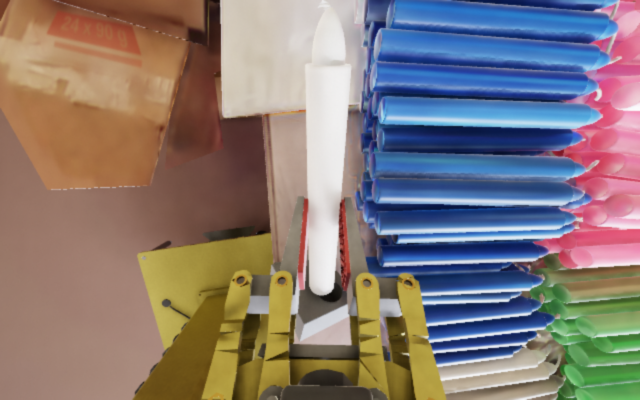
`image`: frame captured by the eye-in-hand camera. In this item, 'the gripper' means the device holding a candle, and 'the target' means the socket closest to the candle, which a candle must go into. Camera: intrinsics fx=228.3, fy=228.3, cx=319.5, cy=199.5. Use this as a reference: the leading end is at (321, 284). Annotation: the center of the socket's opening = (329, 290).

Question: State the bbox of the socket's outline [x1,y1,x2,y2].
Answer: [315, 279, 342, 302]
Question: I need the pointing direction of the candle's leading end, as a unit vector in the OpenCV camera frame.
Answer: [-0.02, 0.83, 0.56]
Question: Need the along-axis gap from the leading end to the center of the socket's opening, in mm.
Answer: 5.5 mm
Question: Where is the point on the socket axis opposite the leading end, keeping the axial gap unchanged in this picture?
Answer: (330, 286)
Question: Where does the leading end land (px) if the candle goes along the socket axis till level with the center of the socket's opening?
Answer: (320, 288)
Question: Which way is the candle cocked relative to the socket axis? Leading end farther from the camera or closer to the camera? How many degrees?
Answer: Farther, 8°
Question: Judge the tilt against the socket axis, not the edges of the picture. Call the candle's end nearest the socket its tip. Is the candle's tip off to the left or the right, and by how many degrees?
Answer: The right, 9°
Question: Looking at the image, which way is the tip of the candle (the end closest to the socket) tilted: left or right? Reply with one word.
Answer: right
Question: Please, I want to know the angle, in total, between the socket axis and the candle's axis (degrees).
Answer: 12°
